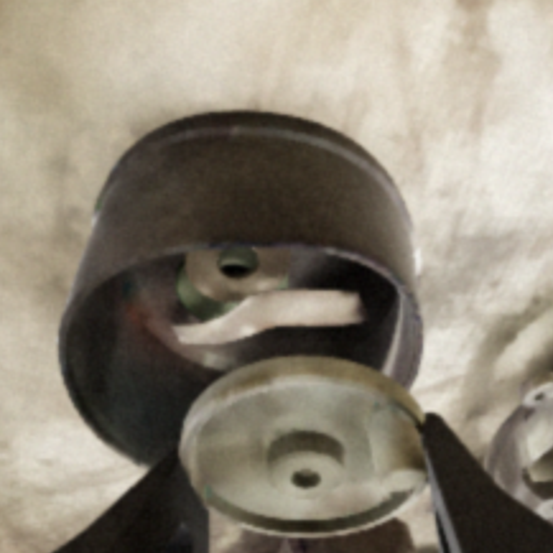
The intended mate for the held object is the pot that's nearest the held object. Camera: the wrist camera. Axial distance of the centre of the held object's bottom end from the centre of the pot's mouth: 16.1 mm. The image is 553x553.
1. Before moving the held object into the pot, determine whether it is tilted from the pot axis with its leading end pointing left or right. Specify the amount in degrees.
Right, 10°
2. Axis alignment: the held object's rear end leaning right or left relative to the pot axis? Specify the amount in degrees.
Left, 10°
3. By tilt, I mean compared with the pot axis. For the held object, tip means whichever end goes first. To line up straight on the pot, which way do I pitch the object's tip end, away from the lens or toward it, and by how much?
Toward the lens, 5°
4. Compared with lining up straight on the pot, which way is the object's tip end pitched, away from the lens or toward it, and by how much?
Away from the lens, 5°
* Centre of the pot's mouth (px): (241, 388)
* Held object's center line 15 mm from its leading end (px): (303, 512)
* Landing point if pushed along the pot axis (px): (292, 381)
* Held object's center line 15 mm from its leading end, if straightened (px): (319, 515)
